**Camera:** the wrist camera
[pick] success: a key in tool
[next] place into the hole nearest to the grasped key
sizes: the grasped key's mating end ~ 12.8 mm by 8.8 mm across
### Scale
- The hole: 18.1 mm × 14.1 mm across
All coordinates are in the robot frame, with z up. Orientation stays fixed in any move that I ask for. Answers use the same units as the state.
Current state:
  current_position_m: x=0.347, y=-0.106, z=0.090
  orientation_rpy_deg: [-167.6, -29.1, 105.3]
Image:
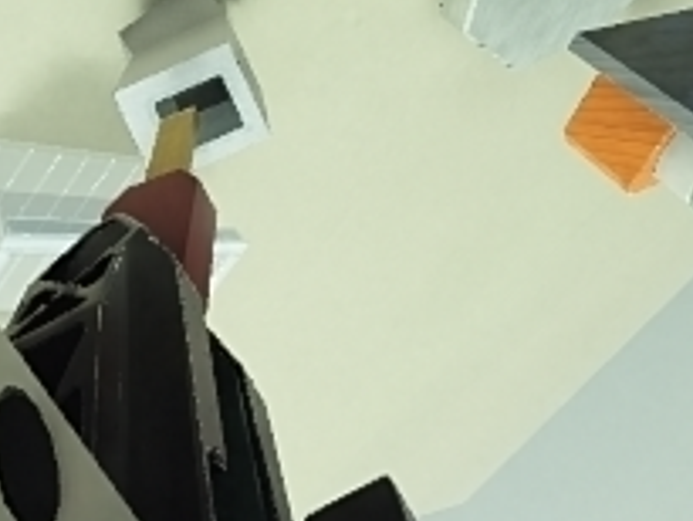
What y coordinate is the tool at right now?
-0.106

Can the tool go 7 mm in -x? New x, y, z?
x=0.340, y=-0.106, z=0.090
